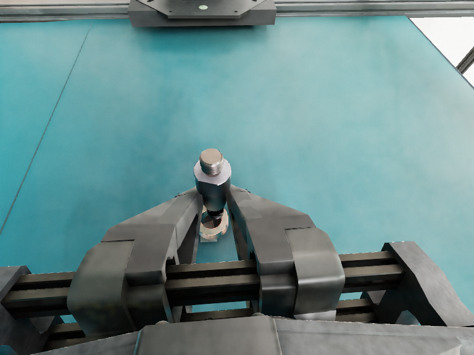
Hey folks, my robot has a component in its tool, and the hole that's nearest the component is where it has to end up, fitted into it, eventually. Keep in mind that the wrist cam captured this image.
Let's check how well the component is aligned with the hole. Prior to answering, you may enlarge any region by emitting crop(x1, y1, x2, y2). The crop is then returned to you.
crop(170, 160, 270, 260)
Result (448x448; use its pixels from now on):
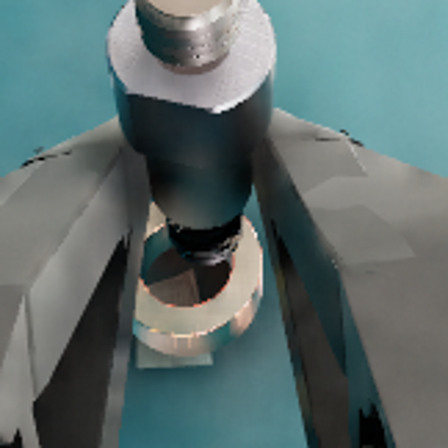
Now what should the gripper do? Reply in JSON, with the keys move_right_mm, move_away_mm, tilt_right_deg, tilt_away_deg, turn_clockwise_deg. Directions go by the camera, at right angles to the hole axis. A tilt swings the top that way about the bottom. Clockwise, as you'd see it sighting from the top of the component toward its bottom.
{"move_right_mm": -3.9, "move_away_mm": -1.5, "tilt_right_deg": -1, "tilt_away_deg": 0, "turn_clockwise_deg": 0}
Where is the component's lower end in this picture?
(206, 235)
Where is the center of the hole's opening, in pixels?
(186, 262)
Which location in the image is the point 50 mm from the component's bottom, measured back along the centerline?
(193, 66)
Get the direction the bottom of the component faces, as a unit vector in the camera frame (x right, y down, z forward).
[-0.04, 0.53, 0.84]
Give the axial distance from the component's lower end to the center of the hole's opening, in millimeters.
6.0 mm
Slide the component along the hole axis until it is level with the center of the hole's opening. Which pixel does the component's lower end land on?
(208, 250)
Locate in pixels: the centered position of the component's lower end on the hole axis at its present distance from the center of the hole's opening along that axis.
(183, 247)
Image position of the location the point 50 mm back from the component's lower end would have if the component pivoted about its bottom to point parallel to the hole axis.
(188, 65)
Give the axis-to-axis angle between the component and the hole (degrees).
1°
